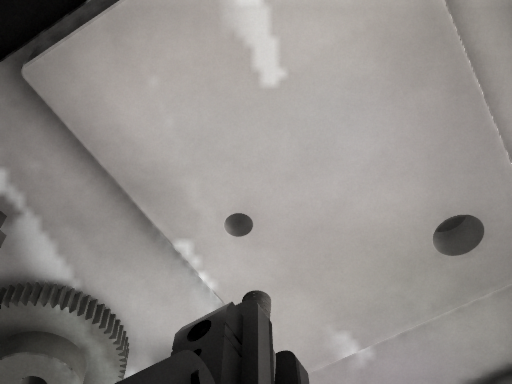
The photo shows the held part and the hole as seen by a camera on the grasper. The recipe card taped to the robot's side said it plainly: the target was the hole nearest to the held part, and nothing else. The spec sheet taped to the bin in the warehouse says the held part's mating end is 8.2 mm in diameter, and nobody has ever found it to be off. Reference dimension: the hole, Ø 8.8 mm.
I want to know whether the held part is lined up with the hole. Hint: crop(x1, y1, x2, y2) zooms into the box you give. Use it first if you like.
crop(170, 180, 330, 340)
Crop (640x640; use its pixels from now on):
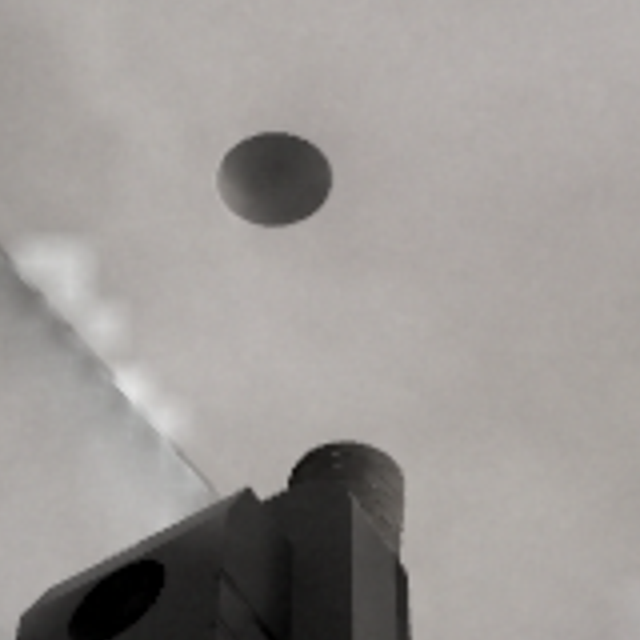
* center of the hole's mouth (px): (273, 181)
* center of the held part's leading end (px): (347, 486)
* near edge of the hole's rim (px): (270, 134)
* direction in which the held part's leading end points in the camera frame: [0.08, -0.50, 0.86]
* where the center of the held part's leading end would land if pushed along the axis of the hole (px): (328, 230)
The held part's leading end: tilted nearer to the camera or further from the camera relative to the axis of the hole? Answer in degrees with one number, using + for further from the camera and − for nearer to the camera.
3
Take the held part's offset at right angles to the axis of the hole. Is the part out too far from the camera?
Yes
